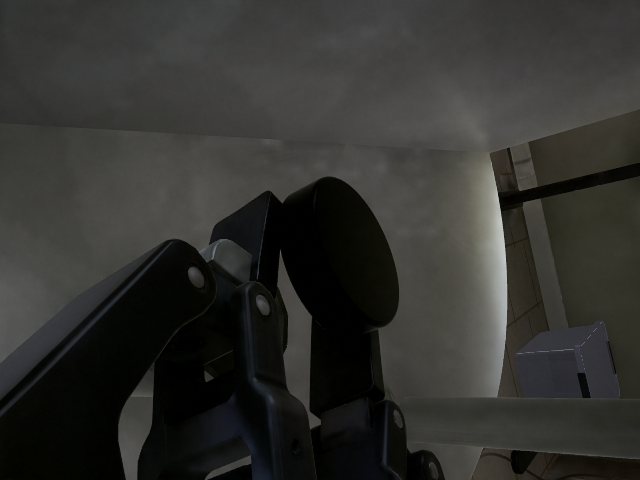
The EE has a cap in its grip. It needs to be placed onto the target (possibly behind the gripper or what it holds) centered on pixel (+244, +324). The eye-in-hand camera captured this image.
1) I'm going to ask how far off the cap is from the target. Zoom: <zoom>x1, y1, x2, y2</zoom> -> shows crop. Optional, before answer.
<zoom>110, 70, 450, 410</zoom>
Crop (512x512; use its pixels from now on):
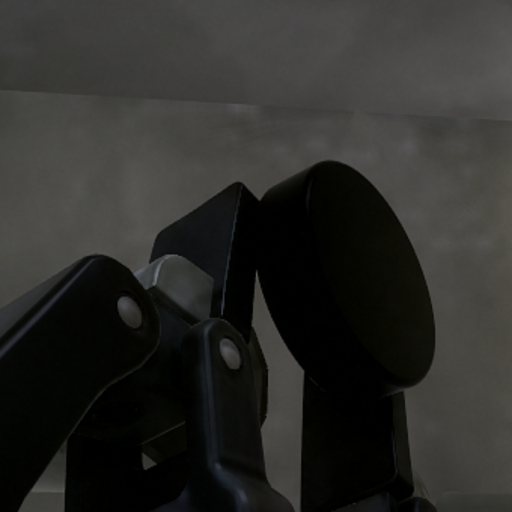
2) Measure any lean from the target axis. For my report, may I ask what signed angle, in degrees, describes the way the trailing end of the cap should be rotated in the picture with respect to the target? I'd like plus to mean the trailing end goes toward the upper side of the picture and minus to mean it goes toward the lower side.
-11°
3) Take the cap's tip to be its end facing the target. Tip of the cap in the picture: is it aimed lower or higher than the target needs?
lower
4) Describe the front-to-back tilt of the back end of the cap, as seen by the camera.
Leaning away from the camera
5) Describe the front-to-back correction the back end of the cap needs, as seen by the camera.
Leaning toward the camera
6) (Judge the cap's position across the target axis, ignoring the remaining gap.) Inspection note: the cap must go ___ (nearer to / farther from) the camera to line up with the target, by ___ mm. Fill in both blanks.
Nearer to, 10.4 mm
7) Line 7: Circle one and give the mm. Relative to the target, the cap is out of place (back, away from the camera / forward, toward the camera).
Back, away from the camera, 10.4 mm
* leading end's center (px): (326, 290)
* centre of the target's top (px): (202, 383)
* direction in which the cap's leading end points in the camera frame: [-0.81, 0.37, 0.46]
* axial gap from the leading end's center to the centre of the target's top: 27.8 mm
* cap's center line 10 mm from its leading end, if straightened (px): (367, 282)
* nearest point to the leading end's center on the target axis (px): (302, 371)
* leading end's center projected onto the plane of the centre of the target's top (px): (228, 310)
